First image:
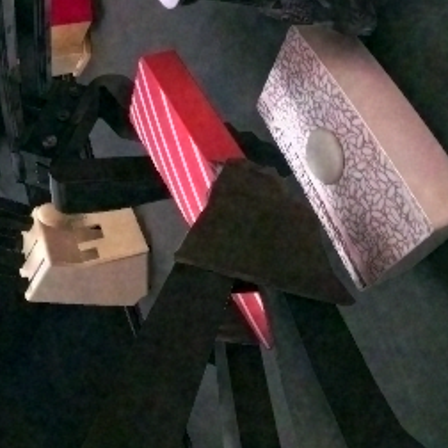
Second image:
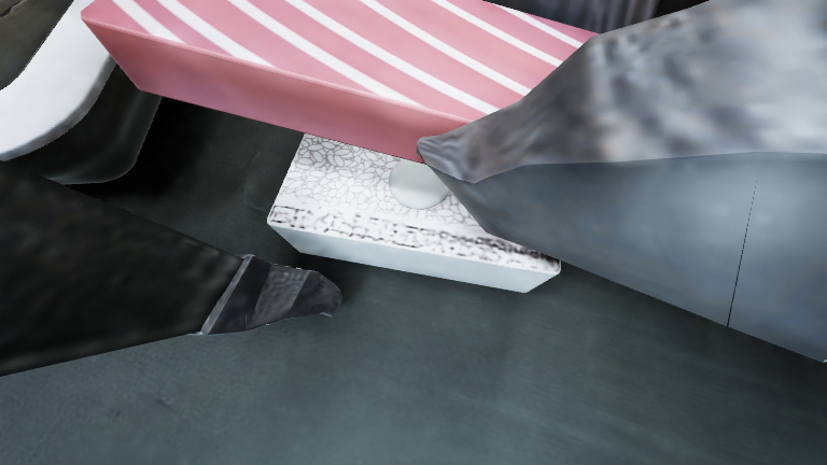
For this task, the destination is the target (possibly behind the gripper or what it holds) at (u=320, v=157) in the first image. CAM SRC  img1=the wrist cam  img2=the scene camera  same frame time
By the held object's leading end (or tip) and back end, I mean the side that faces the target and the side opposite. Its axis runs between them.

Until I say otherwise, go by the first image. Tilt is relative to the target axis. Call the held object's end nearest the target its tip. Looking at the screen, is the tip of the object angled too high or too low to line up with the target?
Too high
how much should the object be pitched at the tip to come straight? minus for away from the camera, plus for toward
+6°
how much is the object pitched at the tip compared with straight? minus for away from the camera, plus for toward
-6°
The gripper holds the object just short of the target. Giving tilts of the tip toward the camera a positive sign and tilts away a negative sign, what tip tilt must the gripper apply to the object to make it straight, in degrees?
+6°
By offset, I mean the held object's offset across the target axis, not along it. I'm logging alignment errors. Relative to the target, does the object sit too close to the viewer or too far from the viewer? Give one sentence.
It sits too far from the viewer.
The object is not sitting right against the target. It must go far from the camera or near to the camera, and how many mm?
Near to the camera, by 2.4 mm.
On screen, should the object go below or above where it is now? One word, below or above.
above
